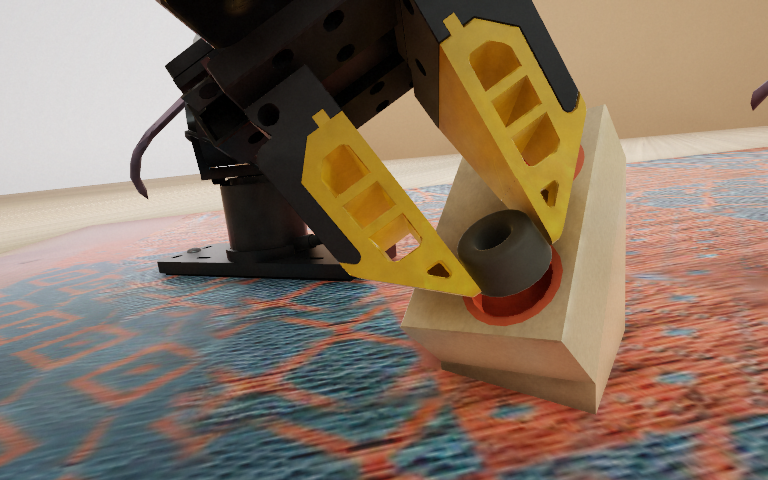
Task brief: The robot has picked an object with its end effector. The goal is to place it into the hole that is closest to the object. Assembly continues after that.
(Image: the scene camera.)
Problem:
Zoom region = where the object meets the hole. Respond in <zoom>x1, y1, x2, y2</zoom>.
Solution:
<zoom>440, 190, 620, 370</zoom>
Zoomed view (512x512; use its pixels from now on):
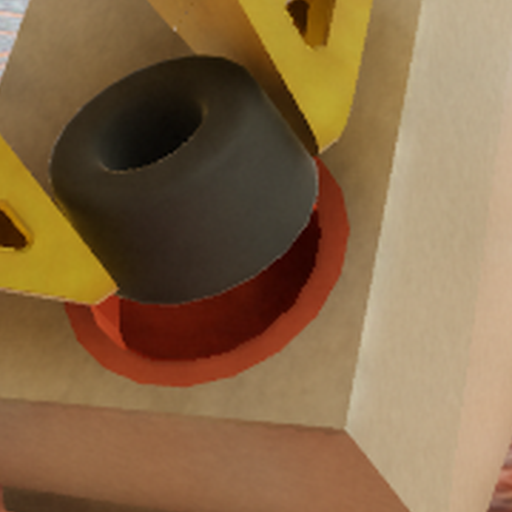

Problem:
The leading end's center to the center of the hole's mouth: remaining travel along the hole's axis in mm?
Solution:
4.9 mm

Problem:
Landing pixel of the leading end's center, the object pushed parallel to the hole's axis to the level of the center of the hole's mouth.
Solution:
(221, 244)

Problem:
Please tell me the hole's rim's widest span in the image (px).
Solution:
248 px

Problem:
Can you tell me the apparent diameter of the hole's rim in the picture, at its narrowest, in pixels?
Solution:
192 px

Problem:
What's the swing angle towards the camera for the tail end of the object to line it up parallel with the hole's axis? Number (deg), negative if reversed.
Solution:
11

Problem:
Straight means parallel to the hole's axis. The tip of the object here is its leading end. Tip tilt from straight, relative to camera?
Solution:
11° toward the camera.

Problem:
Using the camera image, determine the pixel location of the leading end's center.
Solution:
(202, 220)

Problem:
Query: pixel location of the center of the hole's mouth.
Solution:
(196, 251)

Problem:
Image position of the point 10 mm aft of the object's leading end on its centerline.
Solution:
(162, 152)

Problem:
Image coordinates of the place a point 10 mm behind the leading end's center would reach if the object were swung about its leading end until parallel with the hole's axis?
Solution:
(162, 167)
